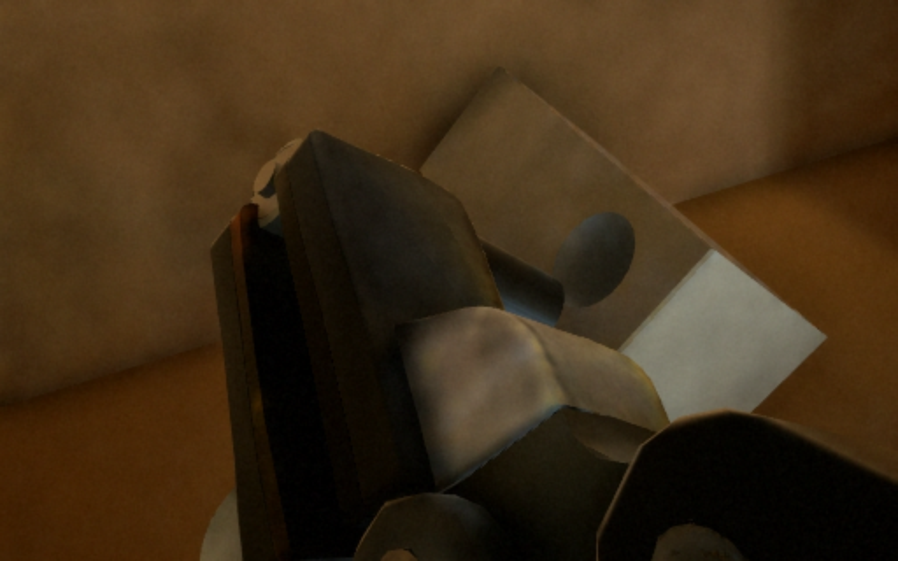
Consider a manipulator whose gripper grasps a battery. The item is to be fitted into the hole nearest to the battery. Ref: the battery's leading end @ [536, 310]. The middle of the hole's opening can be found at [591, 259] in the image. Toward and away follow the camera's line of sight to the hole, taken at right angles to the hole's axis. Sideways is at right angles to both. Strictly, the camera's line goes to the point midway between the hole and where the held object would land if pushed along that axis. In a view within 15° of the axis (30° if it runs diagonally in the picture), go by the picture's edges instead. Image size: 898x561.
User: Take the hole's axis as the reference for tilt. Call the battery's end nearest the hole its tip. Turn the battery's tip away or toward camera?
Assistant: toward
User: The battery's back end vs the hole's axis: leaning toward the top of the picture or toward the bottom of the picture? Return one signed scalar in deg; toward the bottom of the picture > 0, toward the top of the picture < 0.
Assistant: 1
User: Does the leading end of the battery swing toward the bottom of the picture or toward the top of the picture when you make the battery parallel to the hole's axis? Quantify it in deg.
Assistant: down, 1°
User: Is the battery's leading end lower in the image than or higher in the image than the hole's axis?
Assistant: lower
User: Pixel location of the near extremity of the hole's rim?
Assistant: [625, 277]
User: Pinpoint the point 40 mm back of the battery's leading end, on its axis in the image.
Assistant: [297, 190]
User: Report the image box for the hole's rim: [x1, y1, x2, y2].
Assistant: [552, 212, 635, 308]
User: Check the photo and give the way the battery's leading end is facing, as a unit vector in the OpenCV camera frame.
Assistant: [0.71, 0.34, 0.62]
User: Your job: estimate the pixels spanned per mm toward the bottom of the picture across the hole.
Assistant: 6.9
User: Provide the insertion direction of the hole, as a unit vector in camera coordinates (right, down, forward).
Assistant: [0.73, 0.39, 0.56]
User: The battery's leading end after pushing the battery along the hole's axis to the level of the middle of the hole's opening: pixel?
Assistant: [567, 327]
